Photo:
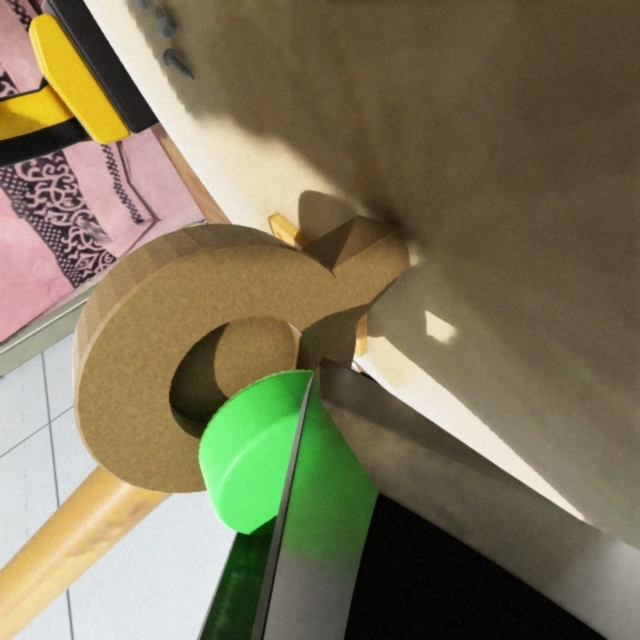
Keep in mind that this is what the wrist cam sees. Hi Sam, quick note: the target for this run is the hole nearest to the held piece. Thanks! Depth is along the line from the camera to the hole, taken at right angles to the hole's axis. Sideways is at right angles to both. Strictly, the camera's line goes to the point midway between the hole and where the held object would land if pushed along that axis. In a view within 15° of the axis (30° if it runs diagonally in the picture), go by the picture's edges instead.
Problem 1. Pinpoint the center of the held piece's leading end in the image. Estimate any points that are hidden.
(277, 433)

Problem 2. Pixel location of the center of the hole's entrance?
(246, 382)

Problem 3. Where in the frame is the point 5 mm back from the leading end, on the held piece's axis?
(287, 450)

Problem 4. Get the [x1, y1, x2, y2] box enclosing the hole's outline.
[169, 315, 309, 442]

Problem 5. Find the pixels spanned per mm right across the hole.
4.4

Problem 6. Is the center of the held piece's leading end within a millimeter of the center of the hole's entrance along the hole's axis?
No

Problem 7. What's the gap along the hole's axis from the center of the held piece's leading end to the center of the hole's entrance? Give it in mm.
13.7 mm

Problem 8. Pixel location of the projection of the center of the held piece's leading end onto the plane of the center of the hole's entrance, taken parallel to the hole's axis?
(252, 397)

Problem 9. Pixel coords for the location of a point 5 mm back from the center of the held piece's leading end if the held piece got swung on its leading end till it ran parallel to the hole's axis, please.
(288, 449)

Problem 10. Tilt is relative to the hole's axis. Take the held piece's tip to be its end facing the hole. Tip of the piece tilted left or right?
Right

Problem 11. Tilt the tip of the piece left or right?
Left

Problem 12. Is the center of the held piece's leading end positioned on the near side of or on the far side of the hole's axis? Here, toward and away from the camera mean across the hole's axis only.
Far side

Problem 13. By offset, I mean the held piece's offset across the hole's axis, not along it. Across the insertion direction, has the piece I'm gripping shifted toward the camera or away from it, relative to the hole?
It has shifted away from the camera.
